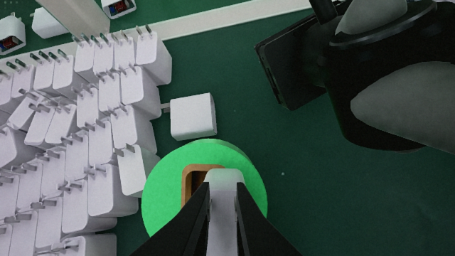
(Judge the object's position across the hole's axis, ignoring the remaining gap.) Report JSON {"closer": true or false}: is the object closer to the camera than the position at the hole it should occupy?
{"closer": true}

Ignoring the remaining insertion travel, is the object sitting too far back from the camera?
No.

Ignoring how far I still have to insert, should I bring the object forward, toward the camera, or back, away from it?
I should bring it back.

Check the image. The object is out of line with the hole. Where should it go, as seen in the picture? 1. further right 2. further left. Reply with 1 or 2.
2

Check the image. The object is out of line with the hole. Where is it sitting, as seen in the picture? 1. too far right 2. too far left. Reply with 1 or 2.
1

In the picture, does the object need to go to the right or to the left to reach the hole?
It needs to go to the left.

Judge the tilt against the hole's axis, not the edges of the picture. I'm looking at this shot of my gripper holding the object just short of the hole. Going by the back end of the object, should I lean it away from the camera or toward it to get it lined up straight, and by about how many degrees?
Toward the camera, 1.6°

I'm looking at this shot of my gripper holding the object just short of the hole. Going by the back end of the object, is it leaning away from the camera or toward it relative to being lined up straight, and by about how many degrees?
Away from the camera, 1.6°
